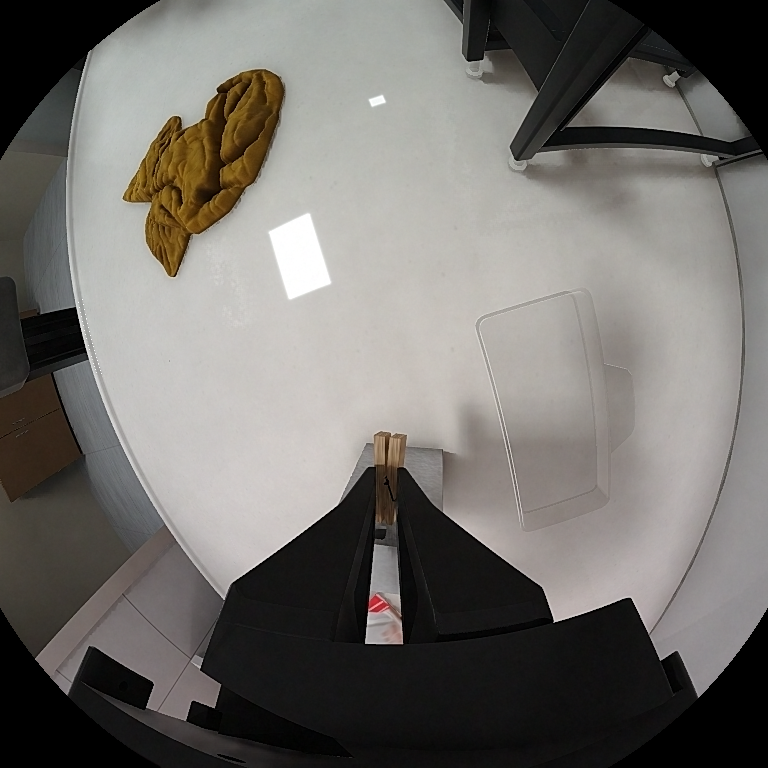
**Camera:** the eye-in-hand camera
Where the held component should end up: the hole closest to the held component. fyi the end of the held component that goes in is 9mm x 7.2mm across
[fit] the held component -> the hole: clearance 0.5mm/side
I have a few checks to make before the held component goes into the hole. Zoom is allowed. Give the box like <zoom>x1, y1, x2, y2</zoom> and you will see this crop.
<zoom>330, 450, 460, 580</zoom>
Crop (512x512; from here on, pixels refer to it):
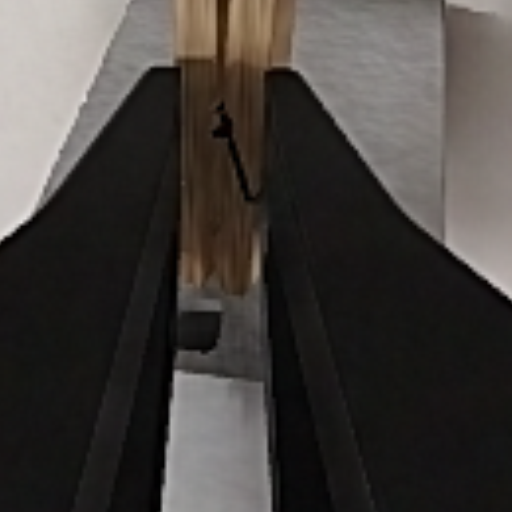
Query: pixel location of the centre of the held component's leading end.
(223, 276)
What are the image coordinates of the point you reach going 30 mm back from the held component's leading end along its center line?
(236, 6)
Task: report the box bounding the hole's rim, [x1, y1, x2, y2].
[124, 291, 224, 353]
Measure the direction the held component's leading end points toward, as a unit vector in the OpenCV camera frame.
[-0.04, 0.99, 0.11]
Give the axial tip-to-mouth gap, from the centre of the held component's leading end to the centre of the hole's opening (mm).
6.6 mm
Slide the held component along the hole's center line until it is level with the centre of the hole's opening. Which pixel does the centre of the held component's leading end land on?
(222, 320)
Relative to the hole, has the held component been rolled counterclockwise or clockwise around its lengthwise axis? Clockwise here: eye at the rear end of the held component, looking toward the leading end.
clockwise
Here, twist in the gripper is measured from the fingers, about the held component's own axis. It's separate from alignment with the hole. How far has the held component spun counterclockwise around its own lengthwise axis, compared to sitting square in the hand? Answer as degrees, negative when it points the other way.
-22
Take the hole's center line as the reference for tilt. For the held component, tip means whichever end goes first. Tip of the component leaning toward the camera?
Yes
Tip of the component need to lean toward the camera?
No
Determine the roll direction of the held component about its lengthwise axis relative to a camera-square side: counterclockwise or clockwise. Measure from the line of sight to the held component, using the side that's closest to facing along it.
clockwise
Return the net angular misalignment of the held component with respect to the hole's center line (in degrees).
12°
